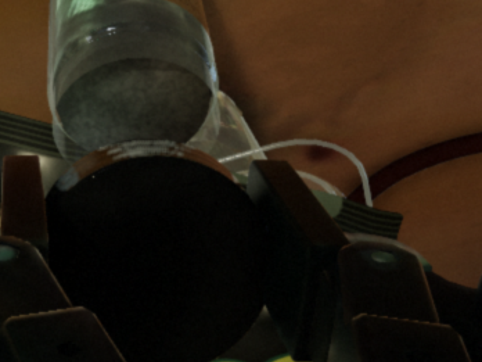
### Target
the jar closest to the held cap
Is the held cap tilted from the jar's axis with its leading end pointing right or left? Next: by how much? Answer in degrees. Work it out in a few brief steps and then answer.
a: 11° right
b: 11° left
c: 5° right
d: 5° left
Leading end at (144, 245)
10 mm back along its center line: (150, 265)
If it were straight, that would be at (147, 283)
The difference has a component of 4.7 px right
At about 5.34 px/mm, that's 4.7 / 5.34 = 0.9 mm
Its back end leans asin(0.9 / 10) = 5° that way, so its leading end points left
So: d
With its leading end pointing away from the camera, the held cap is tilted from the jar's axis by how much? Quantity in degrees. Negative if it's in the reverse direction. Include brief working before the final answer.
If it were straight, the held cap would be seen about 47° from end-on
It's seen about 23° from end-on
Its back end leans 47 - 23 = 24° toward the camera, so its leading end points away from the camera
So: +24
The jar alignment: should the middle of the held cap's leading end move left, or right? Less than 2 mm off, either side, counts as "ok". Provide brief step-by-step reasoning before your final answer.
Leading end at (144, 245), jar at (133, 105)
Gap along the axis ≈ 47.8 mm
Pushed straight on, it lands at (130, 100)
Its miss has a component of 2.0 px left
Scale that way ≈ 4.17 px/mm
Offset = 2.0 / 4.17 = 0.5 mm
So: ok
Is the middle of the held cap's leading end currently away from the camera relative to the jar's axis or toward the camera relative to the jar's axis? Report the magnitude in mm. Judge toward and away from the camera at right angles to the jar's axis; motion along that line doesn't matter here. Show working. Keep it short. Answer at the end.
Leading end at (144, 245), jar at (133, 105)
Gap along the axis ≈ 47.8 mm
Pushed straight on, it lands at (130, 100)
Its miss has a component of 4.9 px toward the camera
Scale that way ≈ 3.26 px/mm
Offset = 4.9 / 3.26 = 1.5 mm
So: 1.5 mm toward
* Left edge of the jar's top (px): (57, 112)
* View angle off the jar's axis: 38°
